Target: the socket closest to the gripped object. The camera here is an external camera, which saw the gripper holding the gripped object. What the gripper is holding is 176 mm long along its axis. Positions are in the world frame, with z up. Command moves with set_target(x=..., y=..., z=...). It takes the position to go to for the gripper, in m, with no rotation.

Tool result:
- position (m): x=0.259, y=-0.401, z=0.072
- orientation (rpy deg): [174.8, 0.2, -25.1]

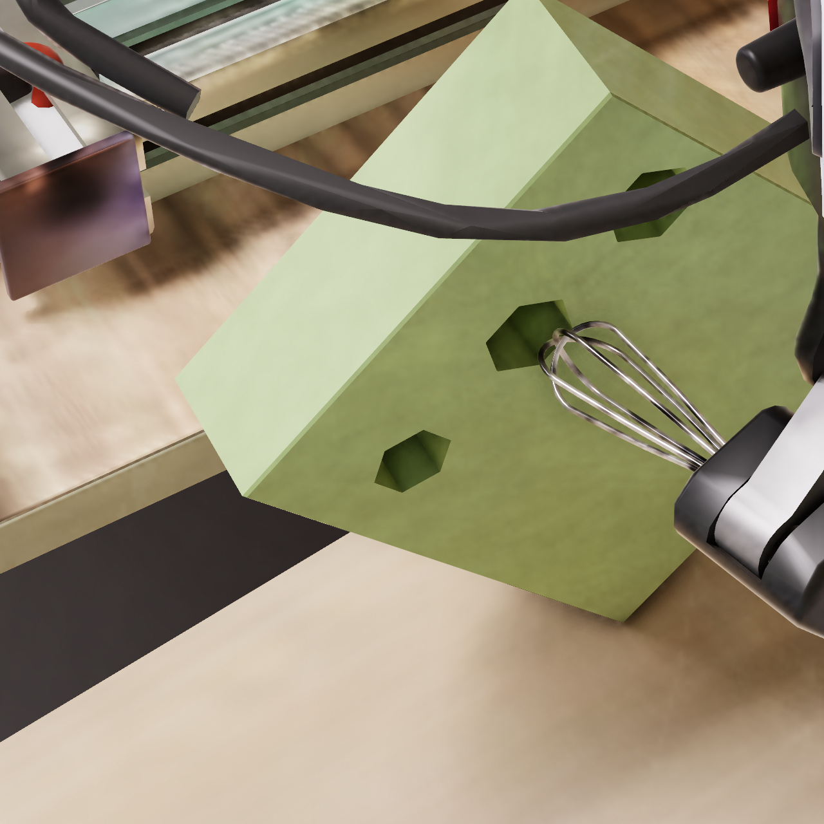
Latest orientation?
[174.8, 0.2, -25.1]
